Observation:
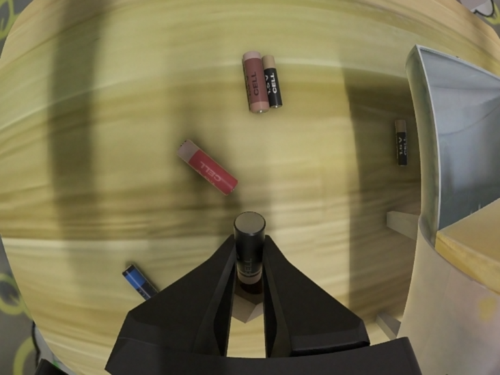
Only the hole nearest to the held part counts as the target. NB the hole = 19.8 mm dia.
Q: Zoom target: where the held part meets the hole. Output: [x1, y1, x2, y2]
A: [200, 230, 300, 330]
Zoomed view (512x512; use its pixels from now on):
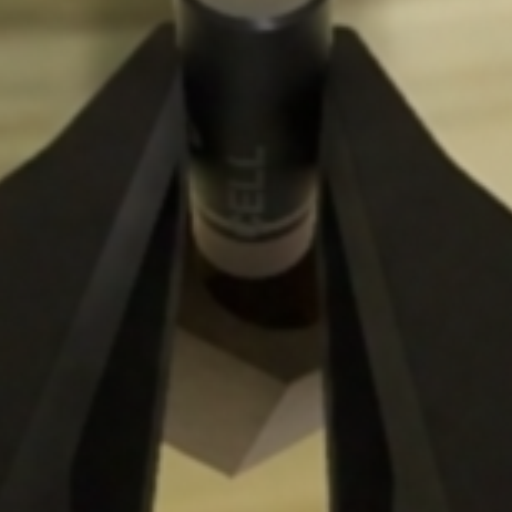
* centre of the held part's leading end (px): [253, 231]
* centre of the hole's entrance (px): [276, 258]
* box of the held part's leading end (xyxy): [196, 182, 311, 282]
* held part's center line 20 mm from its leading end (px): [253, 146]
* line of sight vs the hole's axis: 32 degrees
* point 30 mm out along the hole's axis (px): [340, 113]
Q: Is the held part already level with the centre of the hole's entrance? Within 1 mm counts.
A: yes
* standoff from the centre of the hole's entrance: 1 mm
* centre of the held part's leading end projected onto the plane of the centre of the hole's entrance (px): [252, 234]
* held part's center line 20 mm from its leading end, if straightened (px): [291, 138]
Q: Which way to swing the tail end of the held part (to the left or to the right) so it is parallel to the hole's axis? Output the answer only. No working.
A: right
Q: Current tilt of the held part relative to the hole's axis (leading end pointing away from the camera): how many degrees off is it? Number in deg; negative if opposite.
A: +8
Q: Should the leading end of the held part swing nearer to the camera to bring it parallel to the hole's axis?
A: yes
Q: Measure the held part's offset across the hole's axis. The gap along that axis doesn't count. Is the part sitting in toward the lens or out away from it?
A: out
